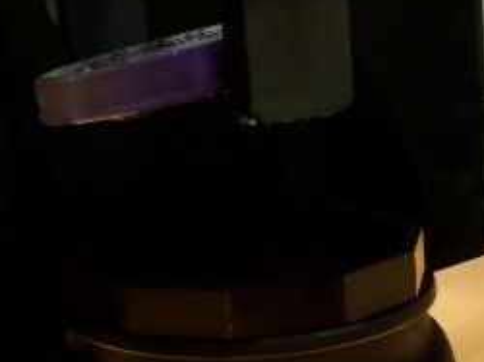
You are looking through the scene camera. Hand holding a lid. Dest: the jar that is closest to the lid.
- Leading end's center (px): (186, 84)
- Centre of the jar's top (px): (228, 240)
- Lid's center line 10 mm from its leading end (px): (177, 39)
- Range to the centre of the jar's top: 14.0 cm
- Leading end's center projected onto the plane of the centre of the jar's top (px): (197, 198)
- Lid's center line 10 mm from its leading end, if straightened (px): (181, 38)

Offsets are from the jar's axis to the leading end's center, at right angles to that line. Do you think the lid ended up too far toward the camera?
No

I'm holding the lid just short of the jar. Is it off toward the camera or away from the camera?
It's off away from the camera.

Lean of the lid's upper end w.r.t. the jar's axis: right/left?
Left

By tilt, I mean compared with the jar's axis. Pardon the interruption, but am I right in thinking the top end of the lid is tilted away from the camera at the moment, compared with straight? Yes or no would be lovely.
No
